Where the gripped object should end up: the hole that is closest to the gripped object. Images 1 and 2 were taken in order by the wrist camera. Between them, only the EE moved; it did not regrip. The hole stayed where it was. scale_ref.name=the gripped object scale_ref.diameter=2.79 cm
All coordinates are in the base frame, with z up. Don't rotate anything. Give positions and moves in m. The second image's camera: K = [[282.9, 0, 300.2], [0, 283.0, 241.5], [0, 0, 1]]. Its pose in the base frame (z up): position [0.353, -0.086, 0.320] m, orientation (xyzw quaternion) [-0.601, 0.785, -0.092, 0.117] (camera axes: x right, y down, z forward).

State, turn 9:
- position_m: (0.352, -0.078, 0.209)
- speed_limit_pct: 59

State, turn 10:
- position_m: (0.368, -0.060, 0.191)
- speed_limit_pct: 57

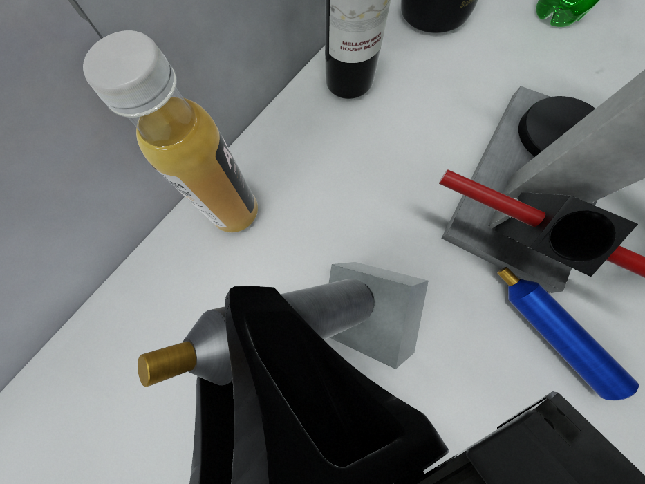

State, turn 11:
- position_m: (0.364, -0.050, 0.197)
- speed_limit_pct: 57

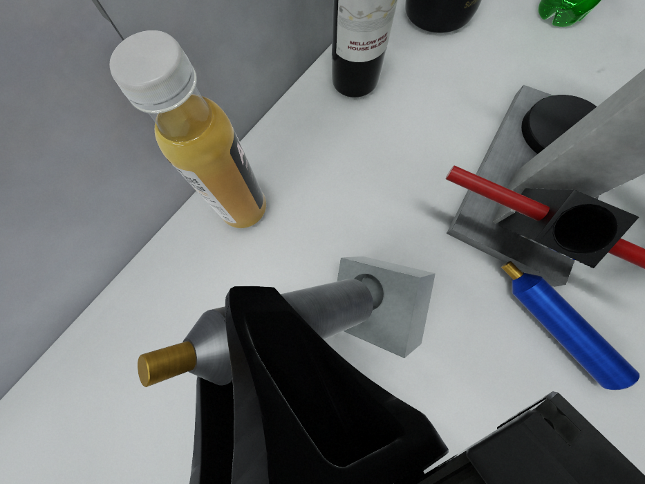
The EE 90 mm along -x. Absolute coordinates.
(0.274, -0.050, 0.197)
